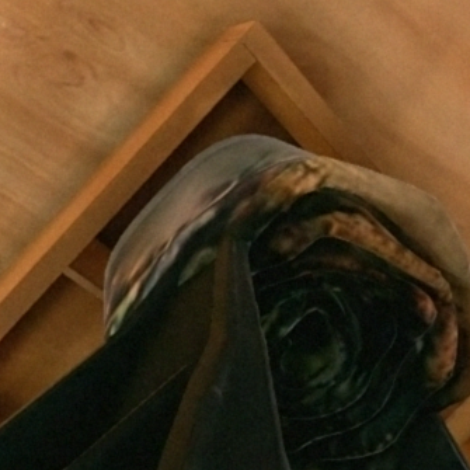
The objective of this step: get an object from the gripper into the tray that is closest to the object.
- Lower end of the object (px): (248, 276)
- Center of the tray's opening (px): (254, 251)
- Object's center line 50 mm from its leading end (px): (302, 354)
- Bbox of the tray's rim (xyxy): [65, 57, 411, 397]
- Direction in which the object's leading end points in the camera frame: [-0.29, -0.36, 0.89]
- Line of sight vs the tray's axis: 25.1°
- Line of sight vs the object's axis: 26.4°
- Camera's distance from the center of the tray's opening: 16.2 cm
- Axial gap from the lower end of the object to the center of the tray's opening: 3.1 mm
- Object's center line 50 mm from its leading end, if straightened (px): (302, 357)
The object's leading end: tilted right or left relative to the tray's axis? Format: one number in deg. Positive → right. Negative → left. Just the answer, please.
-0.2
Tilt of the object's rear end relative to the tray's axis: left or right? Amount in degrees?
Right, 0.2°
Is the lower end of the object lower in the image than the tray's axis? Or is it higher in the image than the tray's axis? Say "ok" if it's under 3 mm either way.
Lower
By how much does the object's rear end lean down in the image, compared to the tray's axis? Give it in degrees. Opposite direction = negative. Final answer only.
-1.0
